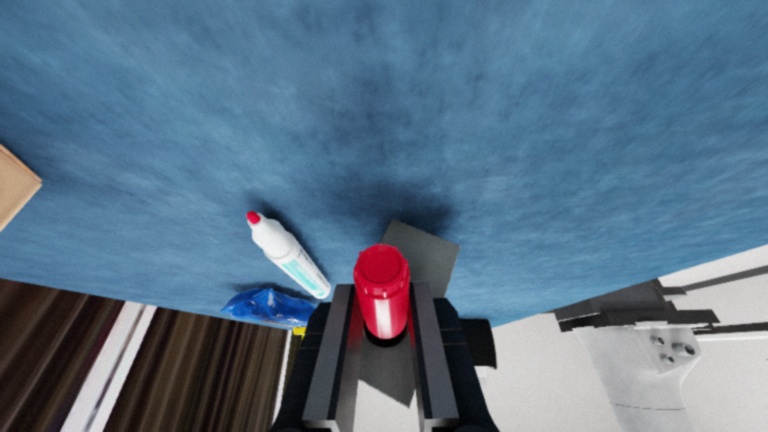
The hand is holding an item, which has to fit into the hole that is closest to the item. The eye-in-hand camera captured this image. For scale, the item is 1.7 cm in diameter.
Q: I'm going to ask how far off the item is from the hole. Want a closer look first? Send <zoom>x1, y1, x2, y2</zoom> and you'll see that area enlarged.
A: <zoom>330, 240, 470, 380</zoom>
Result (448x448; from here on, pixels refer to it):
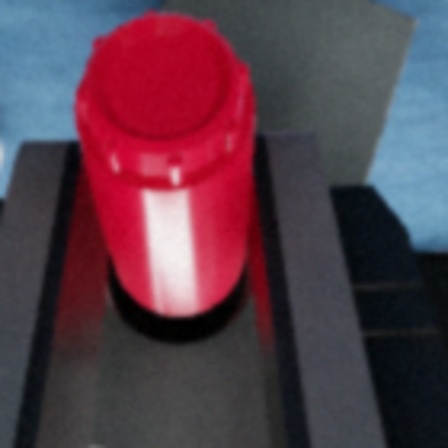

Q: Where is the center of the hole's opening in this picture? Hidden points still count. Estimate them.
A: [178, 250]

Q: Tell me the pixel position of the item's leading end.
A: [178, 244]

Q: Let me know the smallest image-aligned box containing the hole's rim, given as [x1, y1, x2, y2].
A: [96, 166, 259, 344]

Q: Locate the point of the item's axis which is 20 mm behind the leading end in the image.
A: [172, 184]

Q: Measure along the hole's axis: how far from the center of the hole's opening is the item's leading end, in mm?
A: Can't tell exactly when looking along the axis: probably 0 to 7 mm. A side view would help.

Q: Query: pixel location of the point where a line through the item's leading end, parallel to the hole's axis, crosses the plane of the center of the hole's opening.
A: [178, 247]

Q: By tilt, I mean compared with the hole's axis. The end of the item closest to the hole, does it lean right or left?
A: It leans right.

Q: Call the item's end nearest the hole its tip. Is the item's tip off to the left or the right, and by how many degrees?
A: The right, 3°

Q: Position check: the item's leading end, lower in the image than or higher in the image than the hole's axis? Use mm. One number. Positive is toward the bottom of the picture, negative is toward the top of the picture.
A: 0

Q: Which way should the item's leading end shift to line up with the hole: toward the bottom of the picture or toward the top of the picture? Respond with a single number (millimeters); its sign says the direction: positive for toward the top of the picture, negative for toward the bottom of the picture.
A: 0

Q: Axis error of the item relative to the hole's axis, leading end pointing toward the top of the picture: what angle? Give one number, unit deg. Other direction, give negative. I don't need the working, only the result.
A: -10

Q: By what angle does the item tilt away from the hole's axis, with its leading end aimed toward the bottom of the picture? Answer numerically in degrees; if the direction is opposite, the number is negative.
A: 10

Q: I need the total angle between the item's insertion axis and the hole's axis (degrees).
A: 11
